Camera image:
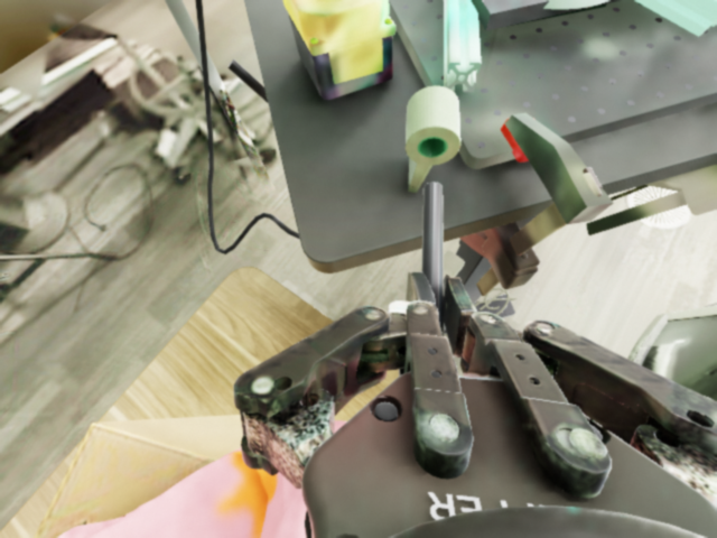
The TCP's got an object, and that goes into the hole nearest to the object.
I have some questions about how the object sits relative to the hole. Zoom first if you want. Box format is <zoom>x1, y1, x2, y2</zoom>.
<zoom>350, 120, 530, 300</zoom>
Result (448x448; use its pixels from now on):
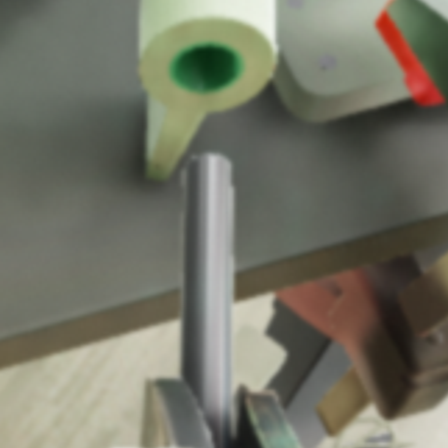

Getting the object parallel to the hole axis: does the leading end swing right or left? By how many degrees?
0°

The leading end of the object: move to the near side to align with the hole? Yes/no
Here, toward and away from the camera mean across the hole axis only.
No

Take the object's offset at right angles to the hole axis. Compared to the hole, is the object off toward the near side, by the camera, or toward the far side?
Toward the near side, 7.0 mm.
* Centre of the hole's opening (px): [206, 68]
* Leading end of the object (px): [207, 164]
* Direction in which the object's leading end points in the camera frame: [0.09, -0.91, 0.39]
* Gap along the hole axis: 35.6 mm
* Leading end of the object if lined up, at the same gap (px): [206, 182]
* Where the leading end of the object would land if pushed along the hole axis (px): [206, 49]
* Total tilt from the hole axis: 1°
